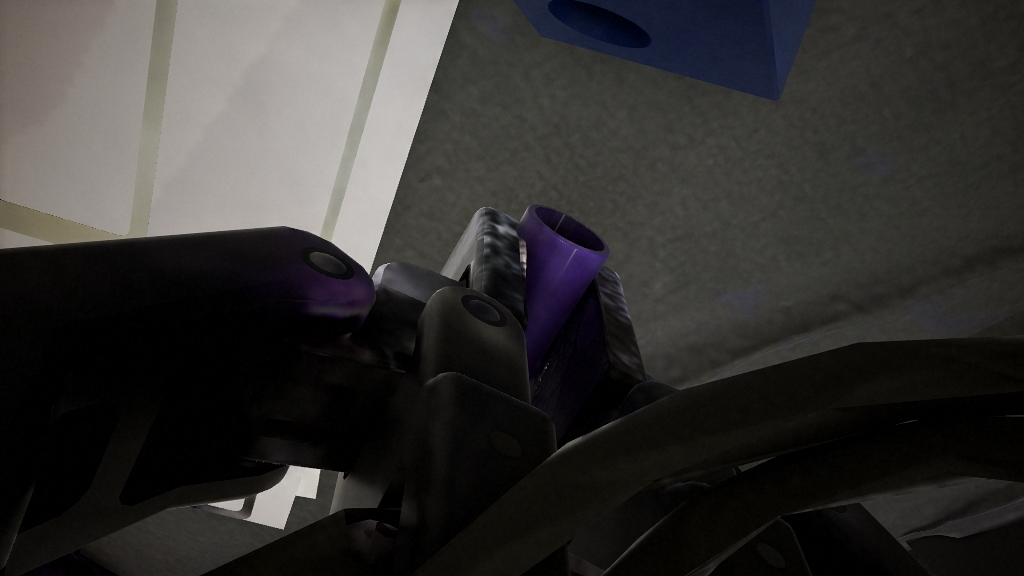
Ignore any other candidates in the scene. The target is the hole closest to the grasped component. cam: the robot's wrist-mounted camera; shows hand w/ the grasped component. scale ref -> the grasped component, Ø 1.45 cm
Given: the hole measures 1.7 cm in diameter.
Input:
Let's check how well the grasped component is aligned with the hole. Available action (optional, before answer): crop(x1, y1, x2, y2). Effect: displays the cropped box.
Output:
crop(290, 0, 830, 540)
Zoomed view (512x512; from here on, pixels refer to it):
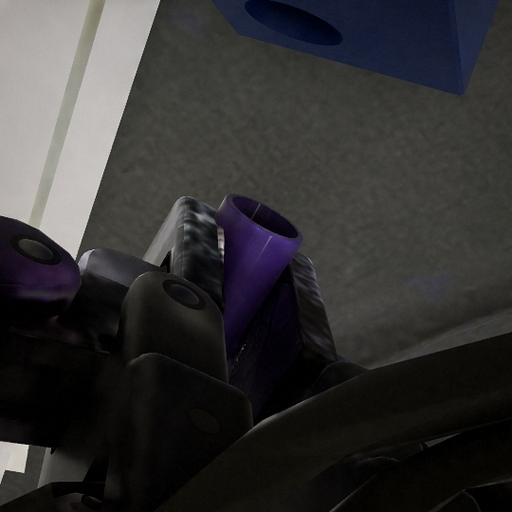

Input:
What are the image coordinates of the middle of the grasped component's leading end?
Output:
[265, 216]

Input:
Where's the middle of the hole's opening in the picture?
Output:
[293, 23]

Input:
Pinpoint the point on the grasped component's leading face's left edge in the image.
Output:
[226, 194]

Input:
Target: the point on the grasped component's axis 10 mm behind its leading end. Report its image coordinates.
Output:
[235, 267]

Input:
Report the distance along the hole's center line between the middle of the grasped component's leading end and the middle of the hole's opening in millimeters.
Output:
31.0 mm

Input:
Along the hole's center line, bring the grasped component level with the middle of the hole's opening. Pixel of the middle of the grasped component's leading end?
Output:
[333, 35]

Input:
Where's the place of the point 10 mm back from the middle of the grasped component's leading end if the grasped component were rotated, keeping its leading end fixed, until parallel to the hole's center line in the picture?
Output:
[243, 274]

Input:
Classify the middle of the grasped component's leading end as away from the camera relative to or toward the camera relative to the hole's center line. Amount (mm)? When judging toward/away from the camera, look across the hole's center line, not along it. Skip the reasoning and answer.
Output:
toward, 1.5 mm

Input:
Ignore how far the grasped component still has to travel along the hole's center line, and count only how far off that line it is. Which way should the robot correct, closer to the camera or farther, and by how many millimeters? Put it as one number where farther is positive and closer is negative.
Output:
+1.5 mm

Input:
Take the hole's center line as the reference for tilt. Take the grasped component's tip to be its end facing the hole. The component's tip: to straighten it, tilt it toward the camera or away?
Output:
Away, by 19.0°.

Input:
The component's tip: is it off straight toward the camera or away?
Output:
Toward, by 19.0°.

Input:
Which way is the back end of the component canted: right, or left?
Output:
It's canted left.

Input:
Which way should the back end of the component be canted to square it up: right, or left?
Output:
It should be canted right.
